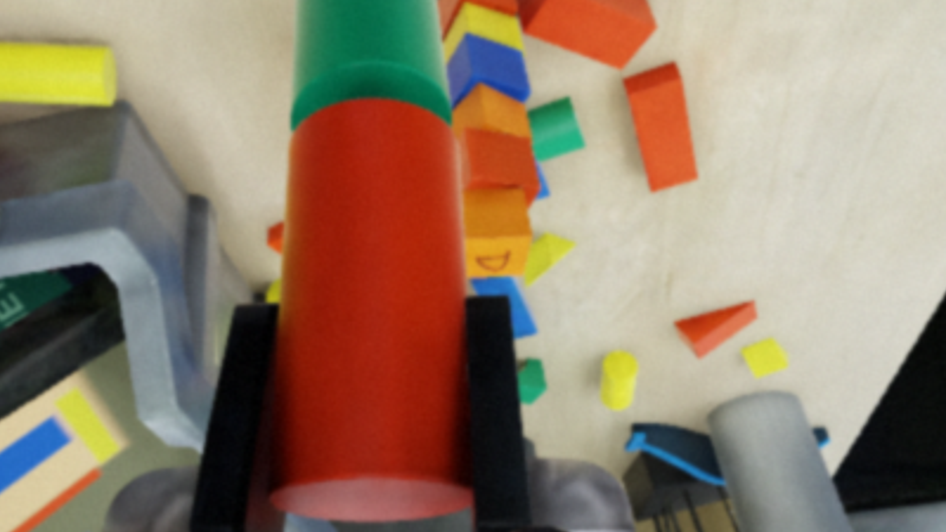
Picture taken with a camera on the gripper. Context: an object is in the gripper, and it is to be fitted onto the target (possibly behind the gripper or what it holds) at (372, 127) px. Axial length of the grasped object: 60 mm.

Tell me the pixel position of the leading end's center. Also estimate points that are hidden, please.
(374, 151)
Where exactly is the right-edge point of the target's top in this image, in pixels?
(453, 123)
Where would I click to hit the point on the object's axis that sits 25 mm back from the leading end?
(374, 280)
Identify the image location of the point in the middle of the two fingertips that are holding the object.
(377, 336)
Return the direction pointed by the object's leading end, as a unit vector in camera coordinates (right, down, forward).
[-0.02, -0.88, 0.47]
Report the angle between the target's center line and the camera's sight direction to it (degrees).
44
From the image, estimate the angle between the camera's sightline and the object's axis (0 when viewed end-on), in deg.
54
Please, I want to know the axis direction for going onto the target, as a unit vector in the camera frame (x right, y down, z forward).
[-0.06, -0.81, 0.59]
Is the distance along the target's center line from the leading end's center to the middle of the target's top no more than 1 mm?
no
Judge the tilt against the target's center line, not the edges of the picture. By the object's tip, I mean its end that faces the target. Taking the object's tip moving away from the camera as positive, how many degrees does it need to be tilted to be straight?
8°
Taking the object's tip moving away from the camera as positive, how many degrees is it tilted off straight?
-8°
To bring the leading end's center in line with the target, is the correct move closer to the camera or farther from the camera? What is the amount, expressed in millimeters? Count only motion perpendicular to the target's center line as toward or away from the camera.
1.8 mm farther
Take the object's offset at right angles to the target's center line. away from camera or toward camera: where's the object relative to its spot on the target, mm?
toward camera, 1.8 mm
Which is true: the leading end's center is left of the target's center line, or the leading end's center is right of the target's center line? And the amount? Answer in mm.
0.2 mm right
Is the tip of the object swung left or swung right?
It's swung right.
